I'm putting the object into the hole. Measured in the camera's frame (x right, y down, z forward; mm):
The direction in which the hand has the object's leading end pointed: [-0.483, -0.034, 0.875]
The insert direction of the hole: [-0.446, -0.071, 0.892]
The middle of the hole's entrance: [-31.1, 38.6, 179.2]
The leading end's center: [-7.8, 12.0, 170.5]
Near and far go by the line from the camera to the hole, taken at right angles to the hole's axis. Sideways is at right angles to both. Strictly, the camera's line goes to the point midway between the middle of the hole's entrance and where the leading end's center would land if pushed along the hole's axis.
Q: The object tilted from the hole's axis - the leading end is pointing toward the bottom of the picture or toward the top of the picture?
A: Down

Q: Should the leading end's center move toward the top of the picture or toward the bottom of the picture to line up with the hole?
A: Down

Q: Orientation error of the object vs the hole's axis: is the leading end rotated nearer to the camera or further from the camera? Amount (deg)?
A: 0.9 degrees nearer
